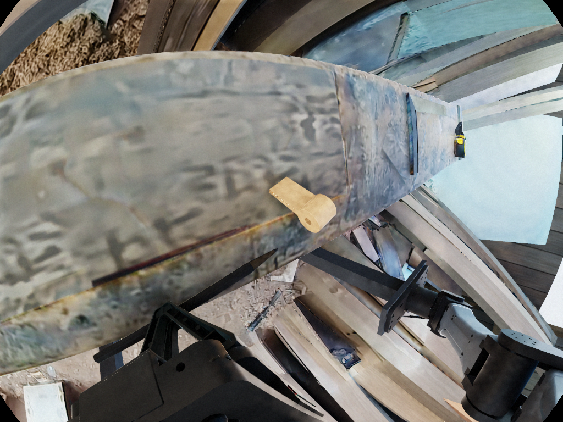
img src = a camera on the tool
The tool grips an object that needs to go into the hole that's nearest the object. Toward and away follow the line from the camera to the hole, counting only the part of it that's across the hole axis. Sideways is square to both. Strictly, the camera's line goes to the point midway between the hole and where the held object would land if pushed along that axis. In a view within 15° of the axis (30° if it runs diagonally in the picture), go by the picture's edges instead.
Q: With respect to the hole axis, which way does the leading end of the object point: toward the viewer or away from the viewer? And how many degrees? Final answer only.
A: Toward, 6°
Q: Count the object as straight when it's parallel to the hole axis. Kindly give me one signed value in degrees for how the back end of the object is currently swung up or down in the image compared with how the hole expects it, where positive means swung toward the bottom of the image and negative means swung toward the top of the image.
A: -8°
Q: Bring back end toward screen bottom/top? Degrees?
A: Toward screen bottom, 8°
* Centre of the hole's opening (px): (308, 221)
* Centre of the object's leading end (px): (278, 248)
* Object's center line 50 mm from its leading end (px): (211, 291)
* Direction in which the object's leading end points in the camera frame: [0.81, -0.51, 0.29]
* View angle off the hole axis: 62°
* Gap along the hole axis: 29.1 mm
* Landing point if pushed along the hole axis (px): (307, 221)
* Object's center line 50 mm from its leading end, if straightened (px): (217, 301)
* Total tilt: 11°
